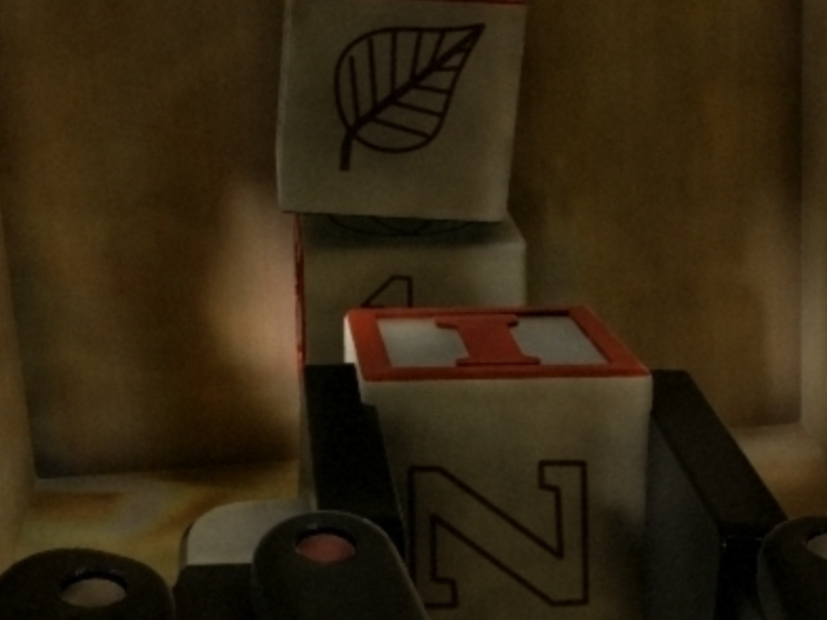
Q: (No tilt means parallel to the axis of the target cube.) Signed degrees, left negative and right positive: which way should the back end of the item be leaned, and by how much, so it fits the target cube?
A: -2.5°
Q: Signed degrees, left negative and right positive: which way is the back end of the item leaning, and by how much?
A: +2.5°
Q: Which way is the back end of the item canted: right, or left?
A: It's canted right.
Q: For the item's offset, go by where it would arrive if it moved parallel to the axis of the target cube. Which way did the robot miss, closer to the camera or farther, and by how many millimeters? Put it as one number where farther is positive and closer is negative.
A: +1.6 mm
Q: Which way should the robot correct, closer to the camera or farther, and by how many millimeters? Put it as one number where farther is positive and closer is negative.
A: -1.6 mm
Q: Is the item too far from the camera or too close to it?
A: Too far from the camera, by 1.6 mm.
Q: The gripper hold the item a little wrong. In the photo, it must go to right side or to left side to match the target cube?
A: Left side
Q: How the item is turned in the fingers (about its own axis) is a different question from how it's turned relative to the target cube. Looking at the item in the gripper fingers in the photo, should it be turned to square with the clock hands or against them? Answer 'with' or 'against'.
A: with
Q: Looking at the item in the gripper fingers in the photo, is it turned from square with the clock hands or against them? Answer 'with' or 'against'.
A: against
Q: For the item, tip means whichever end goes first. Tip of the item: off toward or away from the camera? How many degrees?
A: Away, 6.8°
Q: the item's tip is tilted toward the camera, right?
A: no
